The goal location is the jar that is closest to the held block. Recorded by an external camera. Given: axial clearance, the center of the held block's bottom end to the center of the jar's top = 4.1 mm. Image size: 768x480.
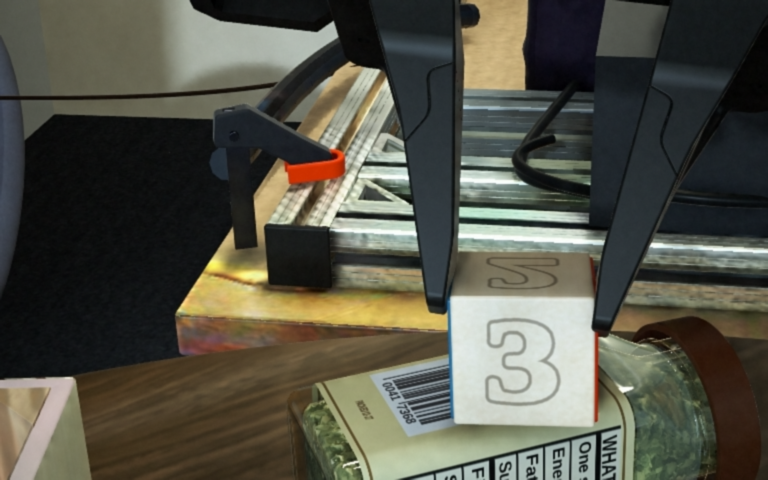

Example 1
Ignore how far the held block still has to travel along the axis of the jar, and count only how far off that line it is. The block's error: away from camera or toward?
Toward the camera.
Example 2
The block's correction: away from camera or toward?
Away from the camera.
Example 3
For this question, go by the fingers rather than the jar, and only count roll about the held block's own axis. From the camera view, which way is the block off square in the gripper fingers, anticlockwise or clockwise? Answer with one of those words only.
anticlockwise
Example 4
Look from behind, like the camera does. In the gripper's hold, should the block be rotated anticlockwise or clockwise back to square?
It should be rotated clockwise by 3.5 degrees.
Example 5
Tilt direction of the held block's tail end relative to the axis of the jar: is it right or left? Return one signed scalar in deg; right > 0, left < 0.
-0.7
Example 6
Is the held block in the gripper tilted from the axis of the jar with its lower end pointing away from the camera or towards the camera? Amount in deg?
towards, 6.9°
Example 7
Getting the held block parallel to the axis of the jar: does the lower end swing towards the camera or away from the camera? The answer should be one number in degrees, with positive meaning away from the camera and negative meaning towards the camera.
6.9
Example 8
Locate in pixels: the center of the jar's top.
(501,383)
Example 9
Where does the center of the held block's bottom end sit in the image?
(524,397)
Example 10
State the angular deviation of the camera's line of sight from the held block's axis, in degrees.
64.8°
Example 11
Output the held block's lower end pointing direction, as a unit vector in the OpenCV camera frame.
[0.03, 0.95, 0.32]
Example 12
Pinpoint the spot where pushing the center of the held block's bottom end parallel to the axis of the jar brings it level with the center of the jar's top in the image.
(523,412)
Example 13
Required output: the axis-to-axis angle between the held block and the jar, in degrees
6.9°
